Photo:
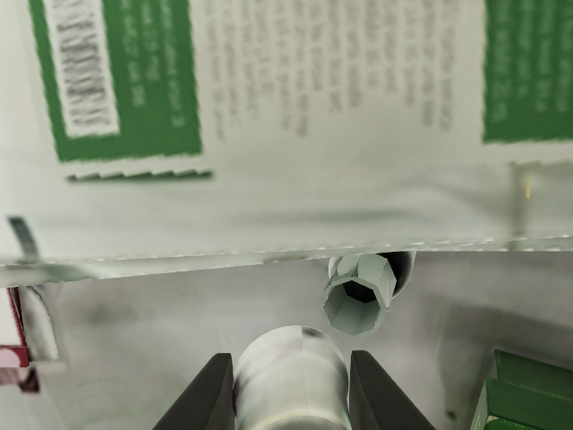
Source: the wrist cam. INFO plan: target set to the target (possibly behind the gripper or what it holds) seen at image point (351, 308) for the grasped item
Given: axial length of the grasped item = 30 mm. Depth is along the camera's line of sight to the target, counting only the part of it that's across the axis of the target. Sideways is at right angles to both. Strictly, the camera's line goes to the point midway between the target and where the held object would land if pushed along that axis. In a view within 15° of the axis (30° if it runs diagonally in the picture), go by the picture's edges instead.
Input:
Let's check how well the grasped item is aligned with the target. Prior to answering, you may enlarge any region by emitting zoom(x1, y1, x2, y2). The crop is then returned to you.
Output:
zoom(180, 200, 410, 430)
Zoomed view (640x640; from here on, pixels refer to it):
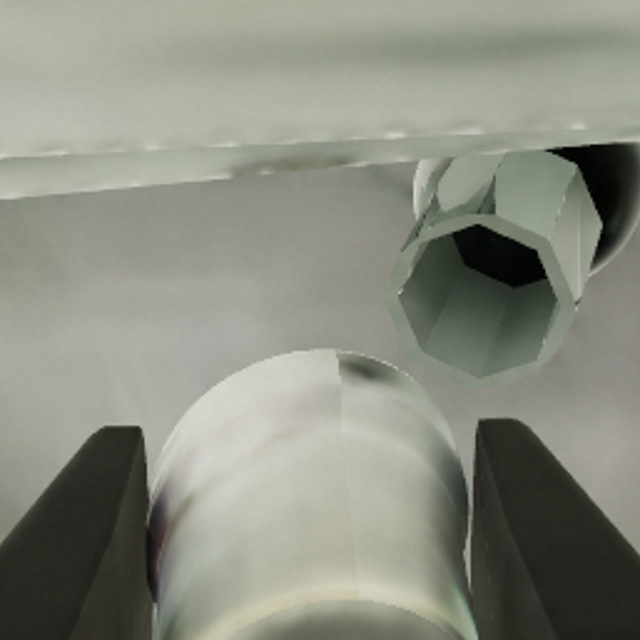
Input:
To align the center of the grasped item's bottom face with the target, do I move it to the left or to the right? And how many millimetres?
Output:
Right, 5.4 mm
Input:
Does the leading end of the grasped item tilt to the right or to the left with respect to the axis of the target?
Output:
Left
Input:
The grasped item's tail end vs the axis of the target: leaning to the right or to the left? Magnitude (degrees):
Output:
Right, 16°
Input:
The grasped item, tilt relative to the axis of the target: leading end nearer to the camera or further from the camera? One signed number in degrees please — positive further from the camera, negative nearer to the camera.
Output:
8
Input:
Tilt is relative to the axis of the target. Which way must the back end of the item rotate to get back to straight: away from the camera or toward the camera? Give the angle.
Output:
Away from the camera, 8°
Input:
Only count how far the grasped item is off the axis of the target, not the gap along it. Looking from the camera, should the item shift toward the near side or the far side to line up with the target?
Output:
Near side
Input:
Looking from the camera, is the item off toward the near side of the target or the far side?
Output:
Far side
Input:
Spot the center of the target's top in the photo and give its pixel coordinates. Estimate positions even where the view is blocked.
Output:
[477, 302]
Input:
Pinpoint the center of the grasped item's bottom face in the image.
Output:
[302, 485]
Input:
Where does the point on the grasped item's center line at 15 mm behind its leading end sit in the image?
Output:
[311, 600]
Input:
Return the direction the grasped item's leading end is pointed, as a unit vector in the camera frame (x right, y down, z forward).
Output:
[-0.03, -0.22, 0.97]
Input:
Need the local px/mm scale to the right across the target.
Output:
11.4
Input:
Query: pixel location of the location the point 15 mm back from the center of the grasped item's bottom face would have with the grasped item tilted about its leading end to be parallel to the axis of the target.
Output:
[238, 596]
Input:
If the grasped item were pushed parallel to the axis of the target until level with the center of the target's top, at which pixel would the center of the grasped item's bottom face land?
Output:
[412, 296]
